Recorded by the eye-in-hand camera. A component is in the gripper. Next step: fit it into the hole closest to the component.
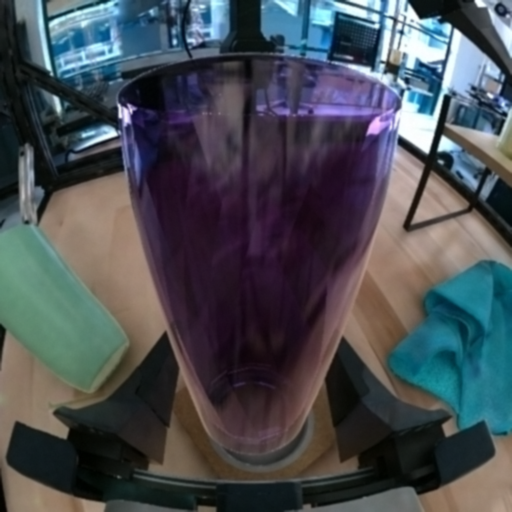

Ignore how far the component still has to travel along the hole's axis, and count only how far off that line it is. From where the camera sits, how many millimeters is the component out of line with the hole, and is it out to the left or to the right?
5.3 mm, to the left

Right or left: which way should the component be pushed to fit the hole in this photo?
It should be pushed to the right.

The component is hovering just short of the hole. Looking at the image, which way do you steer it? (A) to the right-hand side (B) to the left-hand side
A

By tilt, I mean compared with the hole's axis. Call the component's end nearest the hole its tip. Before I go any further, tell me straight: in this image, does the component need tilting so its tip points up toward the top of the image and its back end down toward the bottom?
Yes

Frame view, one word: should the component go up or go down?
down

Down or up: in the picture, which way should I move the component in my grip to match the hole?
down
